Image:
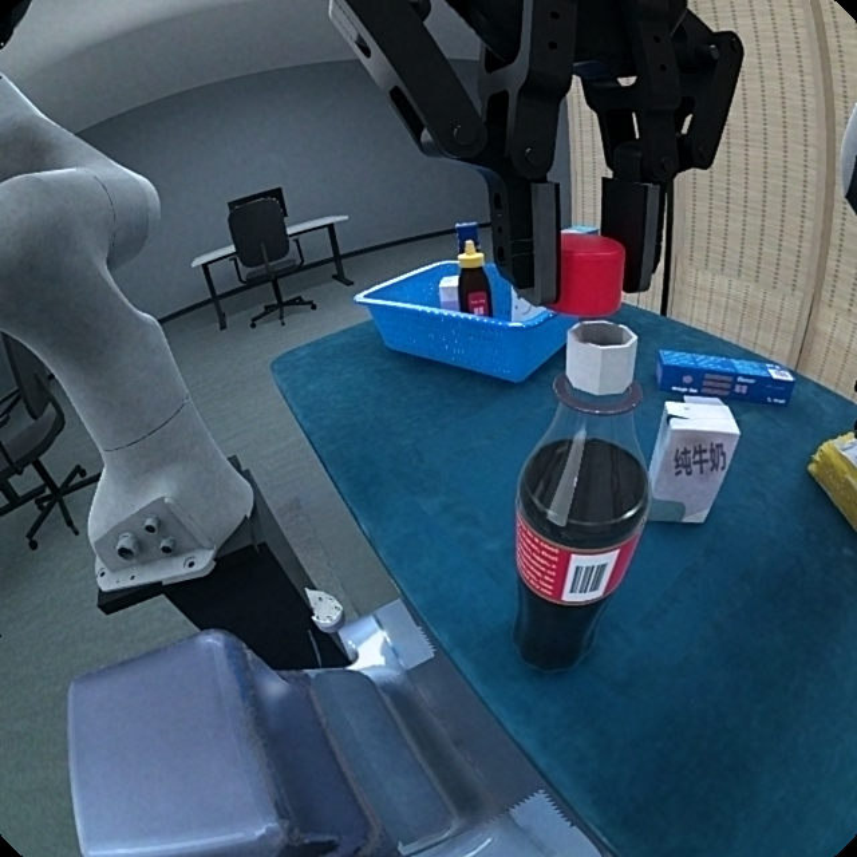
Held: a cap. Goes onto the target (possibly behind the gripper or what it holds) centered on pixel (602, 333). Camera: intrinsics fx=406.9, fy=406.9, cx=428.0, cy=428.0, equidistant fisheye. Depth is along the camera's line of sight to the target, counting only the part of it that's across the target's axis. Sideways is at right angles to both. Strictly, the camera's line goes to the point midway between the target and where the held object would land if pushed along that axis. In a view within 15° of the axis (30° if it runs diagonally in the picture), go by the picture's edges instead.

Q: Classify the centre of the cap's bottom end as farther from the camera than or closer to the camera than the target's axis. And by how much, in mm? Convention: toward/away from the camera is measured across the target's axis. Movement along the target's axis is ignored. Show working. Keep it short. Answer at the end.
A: Leading end at (577, 298), target at (602, 333)
Gap along the axis ≈ 11.6 mm
Pushed straight on, it lands at (576, 329)
Its miss has a component of 2.0 px farther from the camera
Scale that way ≈ 1.09 px/mm
Offset = 2.0 / 1.09 = 1.8 mm
Answer: 1.8 mm farther

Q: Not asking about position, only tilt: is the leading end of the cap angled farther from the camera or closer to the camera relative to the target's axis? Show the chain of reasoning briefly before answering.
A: If it were straight, the cap would be seen about 72° from end-on
It's seen about 69° from end-on
Its upper end leans 72 - 69 = 3° closer to the camera, so its leading end points farther from the camera
Answer: farther
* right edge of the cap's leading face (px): (620, 303)
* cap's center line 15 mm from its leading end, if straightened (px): (577, 255)
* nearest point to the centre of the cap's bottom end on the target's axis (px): (604, 302)
